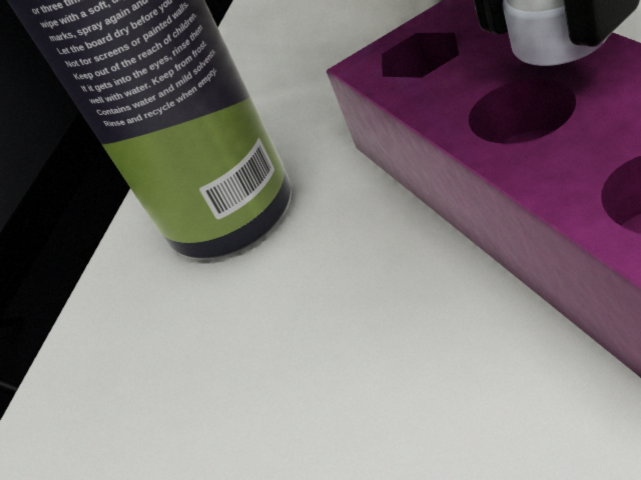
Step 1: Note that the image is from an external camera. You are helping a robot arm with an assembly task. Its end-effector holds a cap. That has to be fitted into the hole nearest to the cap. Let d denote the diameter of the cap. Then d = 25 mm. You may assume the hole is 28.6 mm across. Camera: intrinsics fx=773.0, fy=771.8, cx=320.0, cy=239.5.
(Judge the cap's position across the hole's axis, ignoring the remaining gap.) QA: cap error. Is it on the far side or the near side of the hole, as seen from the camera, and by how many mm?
Far side, 8.2 mm
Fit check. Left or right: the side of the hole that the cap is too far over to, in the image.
Right
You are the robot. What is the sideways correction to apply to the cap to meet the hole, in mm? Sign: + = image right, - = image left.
-13.1 mm
